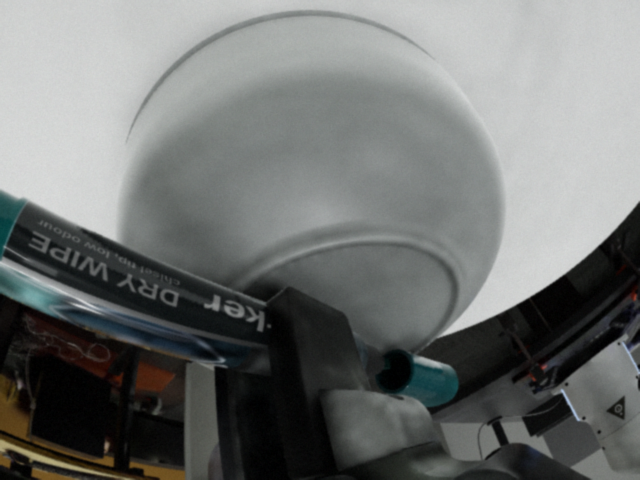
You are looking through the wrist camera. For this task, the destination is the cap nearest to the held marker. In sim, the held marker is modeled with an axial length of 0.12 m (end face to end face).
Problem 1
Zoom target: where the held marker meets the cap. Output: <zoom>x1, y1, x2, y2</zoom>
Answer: <zoom>330, 320, 430, 420</zoom>
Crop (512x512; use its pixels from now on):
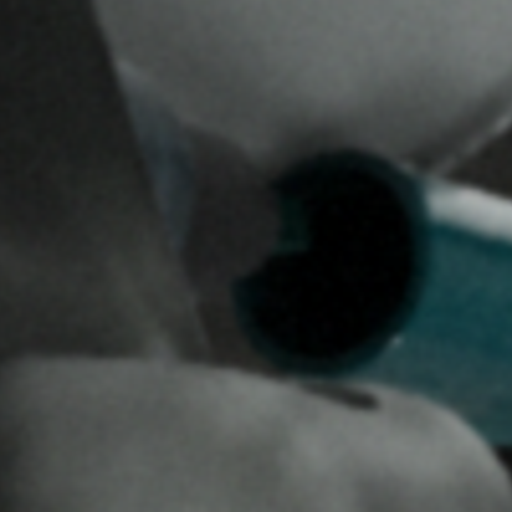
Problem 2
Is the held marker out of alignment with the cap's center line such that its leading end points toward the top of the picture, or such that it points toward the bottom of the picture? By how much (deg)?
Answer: 5° up
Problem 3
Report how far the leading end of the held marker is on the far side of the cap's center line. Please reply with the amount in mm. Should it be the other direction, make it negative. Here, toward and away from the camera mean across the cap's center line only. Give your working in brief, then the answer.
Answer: Leading end at (288, 229), cap at (326, 261)
Gap along the axis ≈ 0.9 mm
Pushed straight in, it lands at (294, 231)
Its miss has a component of 40.1 px to the far side
Scale that way ≈ 11.97 px/mm
Offset = 40.1 / 11.97 = 3.4 mm
So: 3.4
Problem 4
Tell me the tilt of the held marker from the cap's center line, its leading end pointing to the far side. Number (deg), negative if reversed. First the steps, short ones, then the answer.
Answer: Leading end at (288, 229)
10 mm back along its center line: (213, 215)
If it were straight, that would be at (206, 199)
The difference has a component of 11.7 px to the near side
At about 12.29 px/mm, that's 11.7 / 12.29 = 1.0 mm
Its tail end leans asin(1.0 / 10) = 6° that way, so its leading end points to the far side
So: 6
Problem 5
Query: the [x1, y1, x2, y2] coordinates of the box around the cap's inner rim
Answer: [242, 166, 414, 359]
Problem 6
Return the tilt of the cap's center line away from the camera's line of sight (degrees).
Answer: 33
